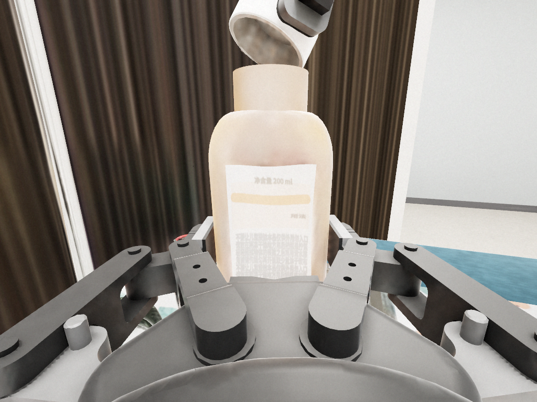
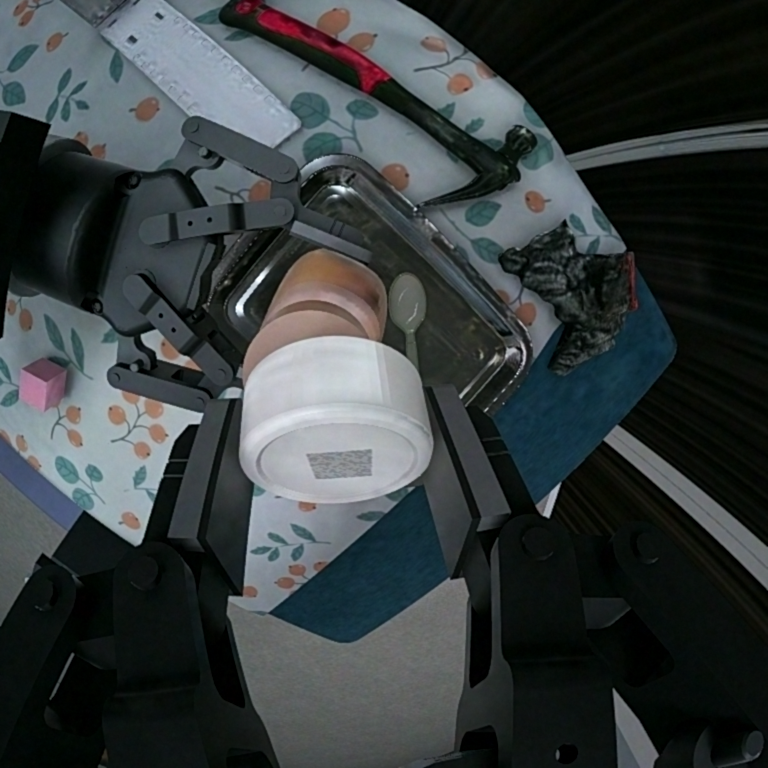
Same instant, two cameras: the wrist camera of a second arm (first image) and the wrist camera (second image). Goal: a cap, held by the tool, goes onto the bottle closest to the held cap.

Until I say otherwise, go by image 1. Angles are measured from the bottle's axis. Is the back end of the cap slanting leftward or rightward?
It slants rightward.
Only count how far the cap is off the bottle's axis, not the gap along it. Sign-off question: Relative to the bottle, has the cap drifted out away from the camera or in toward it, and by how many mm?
Out away from the camera, 5.4 mm
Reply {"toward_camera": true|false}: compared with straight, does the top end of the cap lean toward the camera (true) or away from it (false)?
{"toward_camera": false}
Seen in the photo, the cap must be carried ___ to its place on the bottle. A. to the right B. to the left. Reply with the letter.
A
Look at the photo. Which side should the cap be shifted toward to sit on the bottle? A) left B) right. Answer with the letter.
B
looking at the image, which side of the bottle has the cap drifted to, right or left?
left
